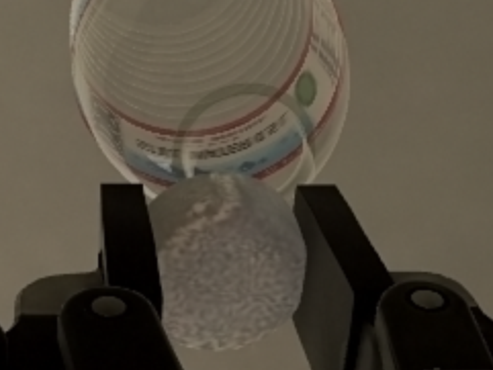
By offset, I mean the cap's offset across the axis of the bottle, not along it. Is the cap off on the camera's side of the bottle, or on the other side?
the other side

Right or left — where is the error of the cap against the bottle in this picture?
Left

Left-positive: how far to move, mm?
-10.3 mm
